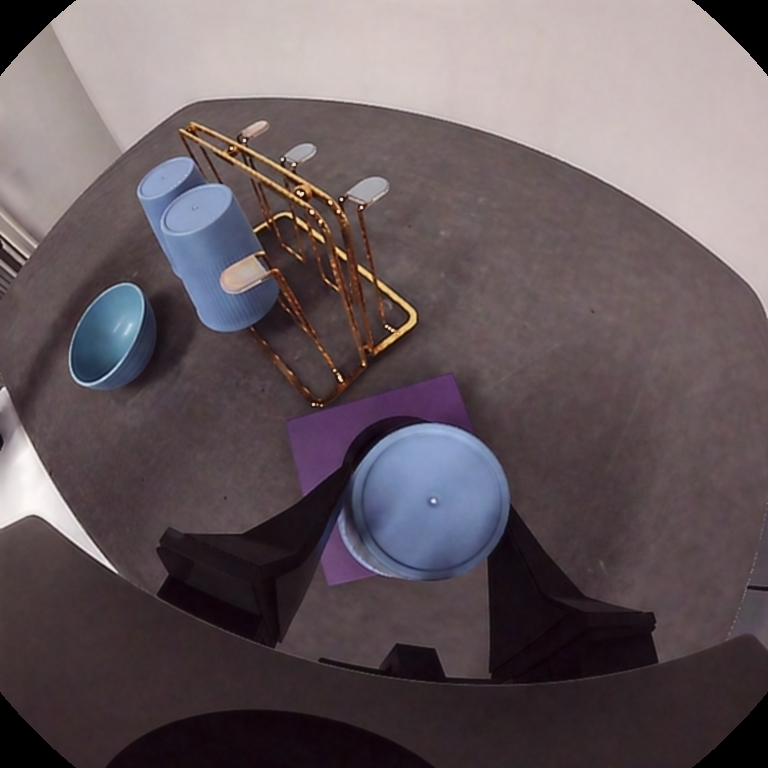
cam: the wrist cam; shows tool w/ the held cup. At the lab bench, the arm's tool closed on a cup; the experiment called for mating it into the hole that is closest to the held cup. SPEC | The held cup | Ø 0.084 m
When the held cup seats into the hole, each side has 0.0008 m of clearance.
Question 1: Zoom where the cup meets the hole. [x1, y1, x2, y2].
[190, 340, 570, 720]
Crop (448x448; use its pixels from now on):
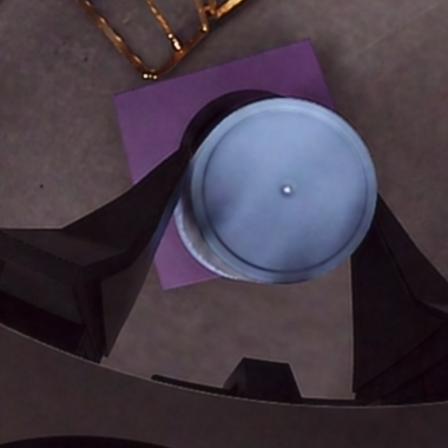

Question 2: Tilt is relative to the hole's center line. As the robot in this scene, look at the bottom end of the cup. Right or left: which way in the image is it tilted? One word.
left

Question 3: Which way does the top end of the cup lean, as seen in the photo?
Right

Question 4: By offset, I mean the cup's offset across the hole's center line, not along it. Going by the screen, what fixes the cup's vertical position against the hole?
Bring it higher

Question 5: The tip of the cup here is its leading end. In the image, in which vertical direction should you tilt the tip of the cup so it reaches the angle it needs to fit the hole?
Up

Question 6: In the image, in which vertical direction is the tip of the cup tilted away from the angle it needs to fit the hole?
Down

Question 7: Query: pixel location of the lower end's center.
[251, 205]

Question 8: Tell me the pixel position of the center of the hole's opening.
[251, 160]

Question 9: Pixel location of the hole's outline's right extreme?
[324, 158]

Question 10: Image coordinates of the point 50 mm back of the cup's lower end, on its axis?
[262, 200]

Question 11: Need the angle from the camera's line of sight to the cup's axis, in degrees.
6°

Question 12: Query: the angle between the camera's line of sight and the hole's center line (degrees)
4°

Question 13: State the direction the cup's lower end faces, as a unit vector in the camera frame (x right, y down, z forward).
[-0.04, 0.41, 0.91]

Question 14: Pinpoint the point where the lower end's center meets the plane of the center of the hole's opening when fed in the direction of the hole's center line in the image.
[250, 205]
